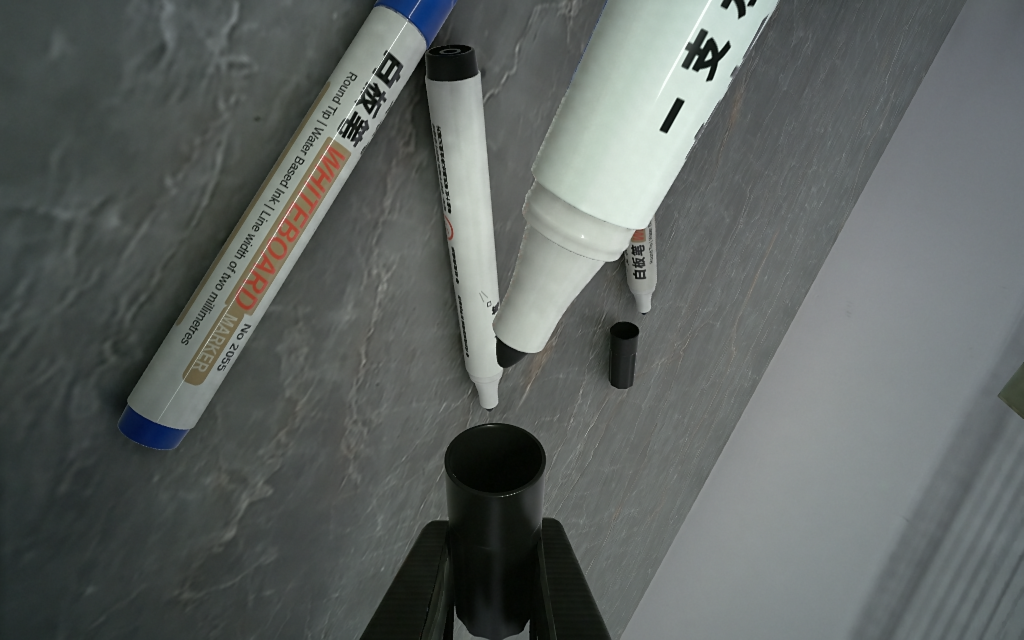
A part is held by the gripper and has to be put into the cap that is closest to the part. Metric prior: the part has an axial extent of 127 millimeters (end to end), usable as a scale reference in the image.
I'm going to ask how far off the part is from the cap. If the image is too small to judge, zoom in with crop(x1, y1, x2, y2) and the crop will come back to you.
crop(270, 100, 760, 590)
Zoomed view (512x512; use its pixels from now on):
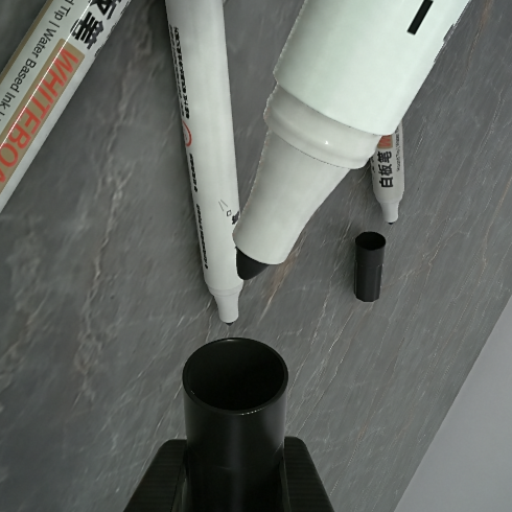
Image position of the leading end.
[242, 278]
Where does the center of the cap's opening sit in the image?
[235, 372]
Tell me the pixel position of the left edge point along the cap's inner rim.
[188, 372]
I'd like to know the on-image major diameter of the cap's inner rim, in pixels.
93
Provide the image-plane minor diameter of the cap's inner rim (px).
67
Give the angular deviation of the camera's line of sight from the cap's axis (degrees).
45
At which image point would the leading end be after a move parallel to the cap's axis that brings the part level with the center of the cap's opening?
[241, 371]
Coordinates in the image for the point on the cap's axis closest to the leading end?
[235, 279]
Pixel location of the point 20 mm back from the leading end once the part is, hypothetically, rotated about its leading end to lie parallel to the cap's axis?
[243, 119]
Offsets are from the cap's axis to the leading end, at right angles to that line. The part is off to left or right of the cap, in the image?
Right
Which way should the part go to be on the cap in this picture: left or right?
left
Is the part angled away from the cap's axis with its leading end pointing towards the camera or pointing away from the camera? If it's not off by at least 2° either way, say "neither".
neither
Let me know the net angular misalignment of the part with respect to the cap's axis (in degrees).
23
